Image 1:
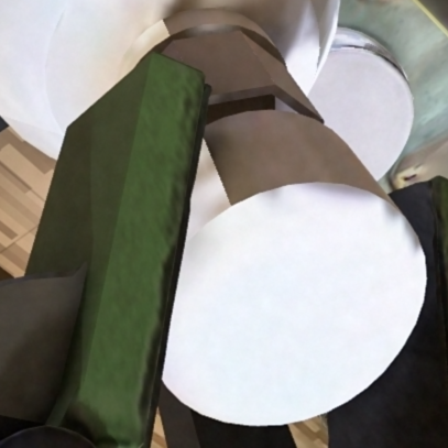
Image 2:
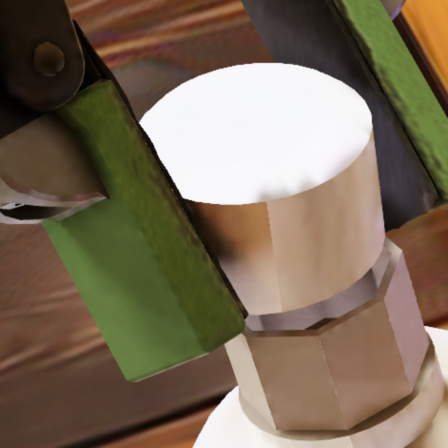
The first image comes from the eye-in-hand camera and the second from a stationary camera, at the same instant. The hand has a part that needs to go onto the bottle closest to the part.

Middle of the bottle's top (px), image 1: [238, 168]
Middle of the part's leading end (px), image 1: [253, 219]
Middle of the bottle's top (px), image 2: [306, 275]
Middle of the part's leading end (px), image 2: [266, 243]
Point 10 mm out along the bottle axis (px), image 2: [288, 219]
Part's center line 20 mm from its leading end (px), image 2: [249, 123]
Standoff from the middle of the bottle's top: 6.2 mm
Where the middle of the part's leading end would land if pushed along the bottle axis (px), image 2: [278, 277]
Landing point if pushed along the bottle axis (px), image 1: [240, 191]
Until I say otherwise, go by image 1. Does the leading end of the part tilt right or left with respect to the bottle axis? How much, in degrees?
Right, 1 degree
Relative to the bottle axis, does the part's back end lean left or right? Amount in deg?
Left, 1 degree
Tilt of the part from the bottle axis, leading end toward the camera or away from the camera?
Away
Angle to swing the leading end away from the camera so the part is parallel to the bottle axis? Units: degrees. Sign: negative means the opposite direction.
-8
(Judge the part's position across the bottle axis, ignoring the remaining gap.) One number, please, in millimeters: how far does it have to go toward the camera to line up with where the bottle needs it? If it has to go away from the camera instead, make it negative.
+4.0 mm
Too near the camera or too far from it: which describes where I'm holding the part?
Too far from it.
